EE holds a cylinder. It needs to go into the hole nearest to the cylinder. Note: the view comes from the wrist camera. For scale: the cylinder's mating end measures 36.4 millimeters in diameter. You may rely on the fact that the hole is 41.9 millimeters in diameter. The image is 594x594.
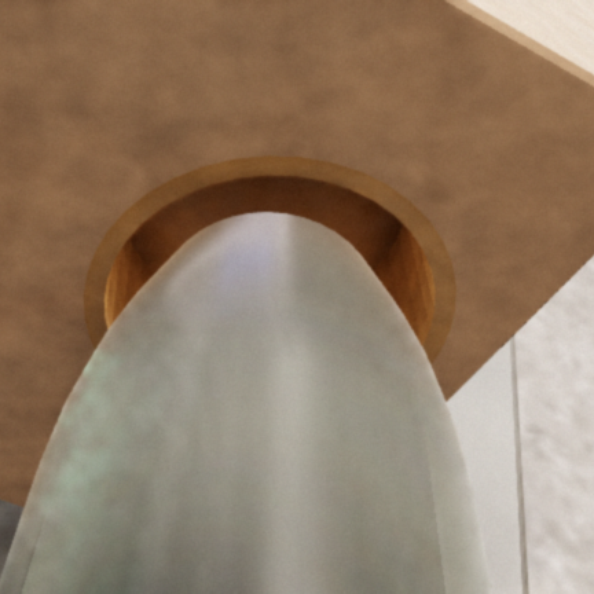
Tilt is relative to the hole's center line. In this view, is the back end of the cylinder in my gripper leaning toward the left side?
Yes

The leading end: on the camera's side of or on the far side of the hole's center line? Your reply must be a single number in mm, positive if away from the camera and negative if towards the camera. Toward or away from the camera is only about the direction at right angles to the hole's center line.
-7.9

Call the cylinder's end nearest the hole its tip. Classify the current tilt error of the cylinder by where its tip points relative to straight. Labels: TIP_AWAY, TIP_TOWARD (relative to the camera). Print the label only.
TIP_AWAY
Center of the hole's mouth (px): [269, 314]
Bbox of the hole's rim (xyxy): [105, 176, 434, 426]
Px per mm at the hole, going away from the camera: 5.9
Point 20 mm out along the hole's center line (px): [274, 431]
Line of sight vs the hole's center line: 41°
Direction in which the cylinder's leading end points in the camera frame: [0.08, -0.55, 0.83]
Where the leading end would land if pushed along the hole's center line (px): [267, 265]
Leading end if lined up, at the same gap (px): [270, 349]
